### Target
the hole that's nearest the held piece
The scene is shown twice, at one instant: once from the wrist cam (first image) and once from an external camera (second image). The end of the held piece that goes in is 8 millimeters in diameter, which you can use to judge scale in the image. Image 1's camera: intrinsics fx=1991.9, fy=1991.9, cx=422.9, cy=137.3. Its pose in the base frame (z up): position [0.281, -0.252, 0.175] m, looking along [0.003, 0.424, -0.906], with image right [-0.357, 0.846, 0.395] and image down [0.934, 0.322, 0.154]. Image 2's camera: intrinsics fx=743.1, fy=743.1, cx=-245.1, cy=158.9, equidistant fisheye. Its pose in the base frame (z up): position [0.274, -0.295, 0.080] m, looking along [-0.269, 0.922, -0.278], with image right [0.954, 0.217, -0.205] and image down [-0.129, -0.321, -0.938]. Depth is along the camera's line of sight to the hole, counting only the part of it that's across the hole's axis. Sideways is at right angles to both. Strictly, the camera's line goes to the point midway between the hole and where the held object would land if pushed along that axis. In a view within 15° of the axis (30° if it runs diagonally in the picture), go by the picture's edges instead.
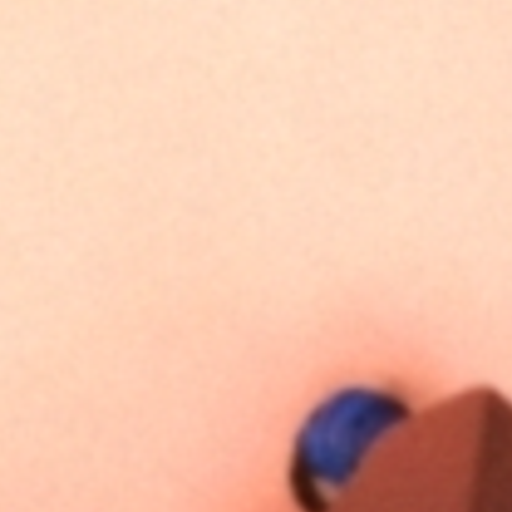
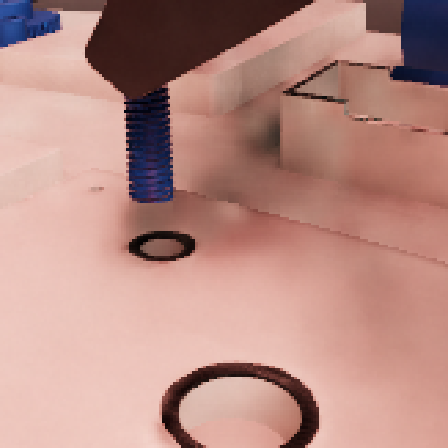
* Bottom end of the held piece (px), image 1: (346, 432)
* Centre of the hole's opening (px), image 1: (357, 462)
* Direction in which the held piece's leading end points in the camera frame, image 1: [-0.47, -0.21, 0.86]
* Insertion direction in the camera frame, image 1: [-0.40, -0.15, 0.91]
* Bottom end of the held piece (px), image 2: (151, 196)
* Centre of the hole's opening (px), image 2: (162, 245)
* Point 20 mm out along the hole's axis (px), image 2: (161, 142)
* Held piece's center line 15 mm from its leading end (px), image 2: (146, 107)
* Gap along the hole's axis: 14.0 mm
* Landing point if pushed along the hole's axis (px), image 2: (151, 271)
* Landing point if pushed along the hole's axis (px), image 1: (289, 386)

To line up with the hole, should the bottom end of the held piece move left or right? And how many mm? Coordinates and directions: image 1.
Right, 6.4 mm

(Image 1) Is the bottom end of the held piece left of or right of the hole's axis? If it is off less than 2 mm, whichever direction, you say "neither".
Left

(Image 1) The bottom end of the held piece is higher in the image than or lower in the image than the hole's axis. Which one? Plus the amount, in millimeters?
Higher, 7.8 mm

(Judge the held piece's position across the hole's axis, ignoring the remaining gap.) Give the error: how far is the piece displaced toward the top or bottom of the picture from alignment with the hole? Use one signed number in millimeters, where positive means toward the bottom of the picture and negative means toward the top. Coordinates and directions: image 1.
-7.8 mm

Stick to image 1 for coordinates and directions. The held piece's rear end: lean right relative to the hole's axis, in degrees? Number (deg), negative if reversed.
+5

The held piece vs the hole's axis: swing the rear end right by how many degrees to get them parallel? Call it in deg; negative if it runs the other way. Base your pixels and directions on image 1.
-5
